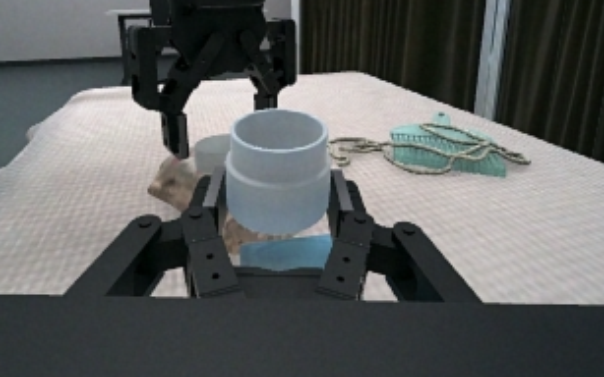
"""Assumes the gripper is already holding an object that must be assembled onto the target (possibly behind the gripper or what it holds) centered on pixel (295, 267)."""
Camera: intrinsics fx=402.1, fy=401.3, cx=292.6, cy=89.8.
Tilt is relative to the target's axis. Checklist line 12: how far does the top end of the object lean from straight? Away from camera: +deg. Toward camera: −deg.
-8°
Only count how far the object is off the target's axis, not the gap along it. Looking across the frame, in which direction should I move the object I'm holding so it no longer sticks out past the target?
To the right.
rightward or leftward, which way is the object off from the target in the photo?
leftward
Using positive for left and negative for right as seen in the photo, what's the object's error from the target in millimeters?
+8 mm
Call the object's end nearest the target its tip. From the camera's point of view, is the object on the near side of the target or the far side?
The far side.
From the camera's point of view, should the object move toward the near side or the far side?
Toward the near side.
